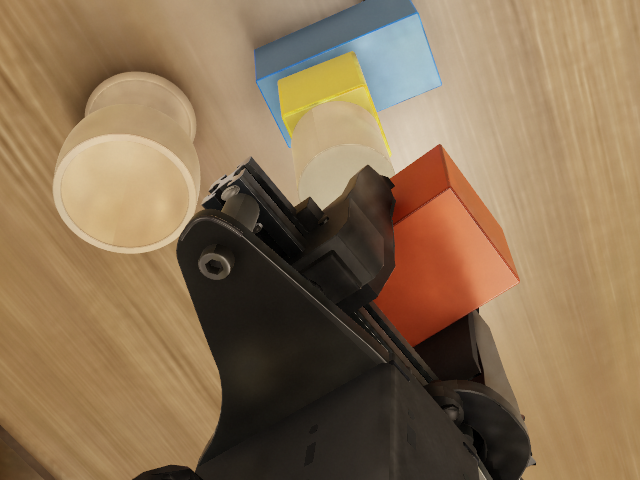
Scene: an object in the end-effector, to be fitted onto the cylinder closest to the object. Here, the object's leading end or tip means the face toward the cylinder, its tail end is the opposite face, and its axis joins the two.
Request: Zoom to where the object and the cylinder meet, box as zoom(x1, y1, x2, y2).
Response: zoom(190, 100, 570, 480)
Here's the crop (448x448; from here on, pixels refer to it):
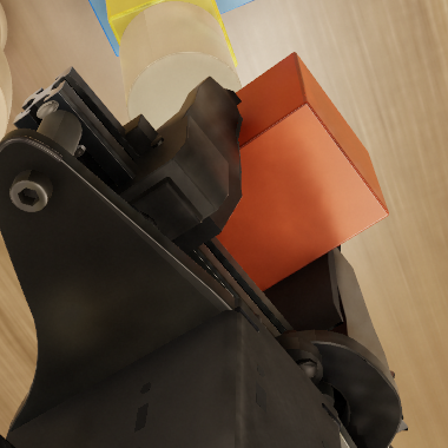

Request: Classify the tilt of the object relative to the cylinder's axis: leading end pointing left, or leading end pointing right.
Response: right

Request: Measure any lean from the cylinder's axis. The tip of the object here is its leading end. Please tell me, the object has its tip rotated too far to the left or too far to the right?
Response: Too far to the right.

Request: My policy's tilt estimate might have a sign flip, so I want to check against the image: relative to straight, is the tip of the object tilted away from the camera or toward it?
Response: The tip is tilted away from the camera.

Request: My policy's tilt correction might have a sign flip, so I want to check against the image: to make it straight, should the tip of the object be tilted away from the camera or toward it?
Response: The tip should be tilted toward the camera.
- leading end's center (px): [221, 176]
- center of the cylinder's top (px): [185, 104]
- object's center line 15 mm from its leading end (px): [221, 207]
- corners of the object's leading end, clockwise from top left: [79, 200], [294, 50], [370, 152], [157, 287]
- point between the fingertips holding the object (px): [239, 188]
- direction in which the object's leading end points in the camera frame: [0.06, -0.42, 0.90]
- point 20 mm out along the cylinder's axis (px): [195, 148]
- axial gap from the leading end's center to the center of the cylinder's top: 29.7 mm
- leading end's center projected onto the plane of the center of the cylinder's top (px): [203, 109]
